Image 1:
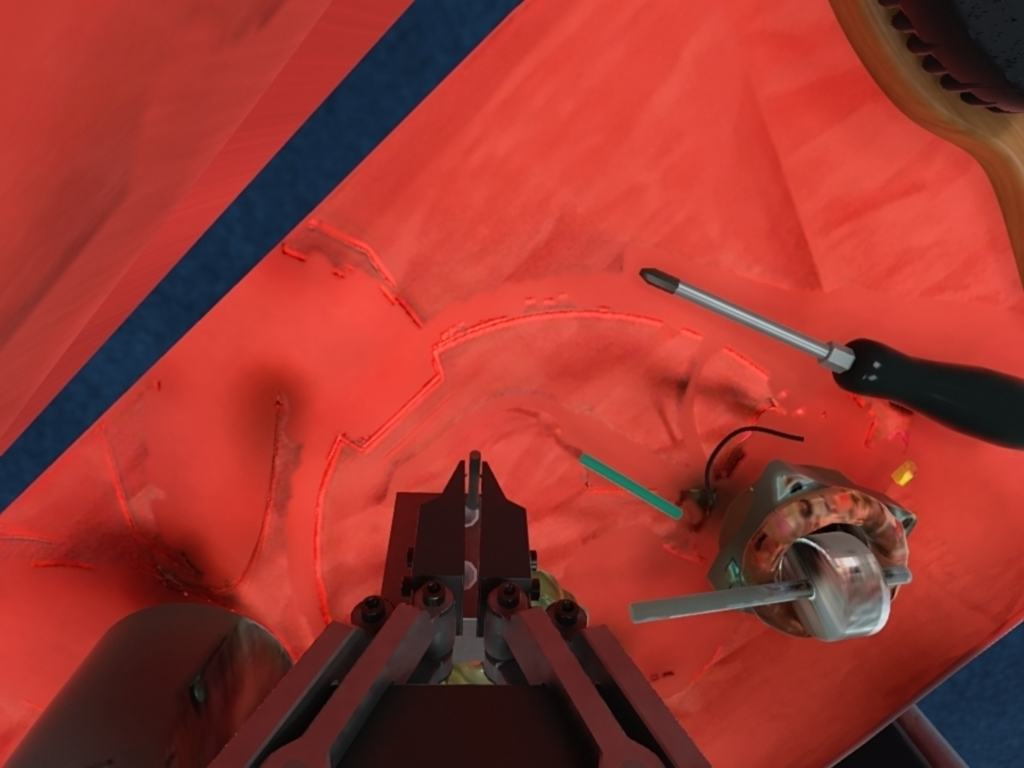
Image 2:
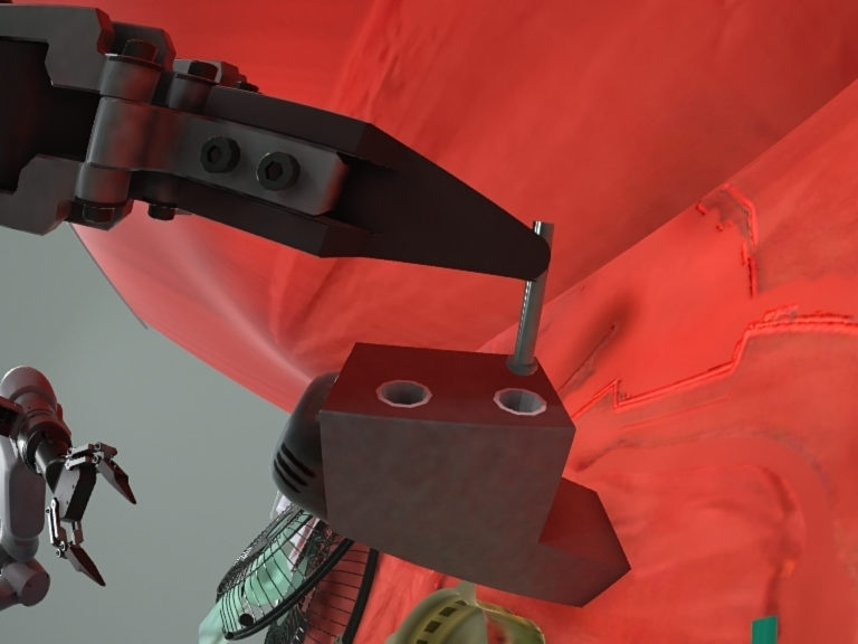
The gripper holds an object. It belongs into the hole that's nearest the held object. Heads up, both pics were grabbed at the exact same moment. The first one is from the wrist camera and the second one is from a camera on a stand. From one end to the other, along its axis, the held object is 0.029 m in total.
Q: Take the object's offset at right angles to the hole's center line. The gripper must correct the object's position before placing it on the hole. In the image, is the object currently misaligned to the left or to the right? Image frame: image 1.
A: To the right
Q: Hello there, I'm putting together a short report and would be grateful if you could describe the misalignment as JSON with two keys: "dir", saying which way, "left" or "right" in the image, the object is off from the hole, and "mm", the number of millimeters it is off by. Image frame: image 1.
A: {"dir": "right", "mm": 4}
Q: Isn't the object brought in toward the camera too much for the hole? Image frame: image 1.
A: Yes
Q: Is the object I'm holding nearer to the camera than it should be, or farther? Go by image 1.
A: It's nearer than it should be.
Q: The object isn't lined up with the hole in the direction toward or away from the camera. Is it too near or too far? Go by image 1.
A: Too near
